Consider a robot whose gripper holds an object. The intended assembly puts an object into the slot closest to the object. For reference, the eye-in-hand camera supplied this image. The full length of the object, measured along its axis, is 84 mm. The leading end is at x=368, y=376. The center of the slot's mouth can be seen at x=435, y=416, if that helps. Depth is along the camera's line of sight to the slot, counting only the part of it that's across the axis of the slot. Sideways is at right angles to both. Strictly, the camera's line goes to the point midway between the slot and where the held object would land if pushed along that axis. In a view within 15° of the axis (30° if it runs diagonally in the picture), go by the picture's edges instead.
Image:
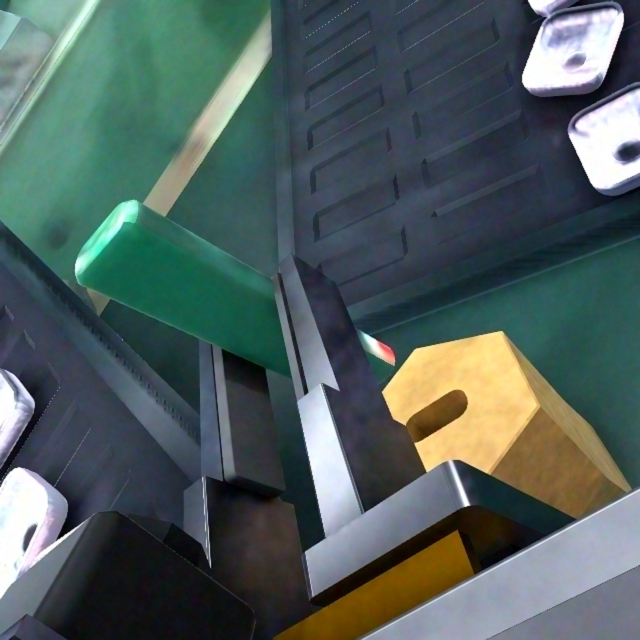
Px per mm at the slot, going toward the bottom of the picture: 3.5
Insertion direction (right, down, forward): [0.66, 0.59, 0.47]
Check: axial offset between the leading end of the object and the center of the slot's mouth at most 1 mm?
No
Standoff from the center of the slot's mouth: 21.7 mm
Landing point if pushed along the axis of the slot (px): x=414, y=416
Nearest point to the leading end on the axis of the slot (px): x=389, y=374
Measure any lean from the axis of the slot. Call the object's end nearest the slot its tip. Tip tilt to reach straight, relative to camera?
12° toward the camera.
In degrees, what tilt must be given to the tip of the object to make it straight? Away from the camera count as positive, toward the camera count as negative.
-12°
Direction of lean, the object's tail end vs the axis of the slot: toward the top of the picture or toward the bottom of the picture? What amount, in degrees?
Down, 10°
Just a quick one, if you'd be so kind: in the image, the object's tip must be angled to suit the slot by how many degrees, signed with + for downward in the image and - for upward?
+10°
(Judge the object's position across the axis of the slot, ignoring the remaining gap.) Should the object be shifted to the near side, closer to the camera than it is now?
Yes
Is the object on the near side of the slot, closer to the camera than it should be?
No
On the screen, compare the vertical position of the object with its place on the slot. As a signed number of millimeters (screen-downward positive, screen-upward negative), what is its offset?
+4.3 mm
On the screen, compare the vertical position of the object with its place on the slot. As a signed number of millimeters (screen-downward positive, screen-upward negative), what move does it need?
-4.3 mm
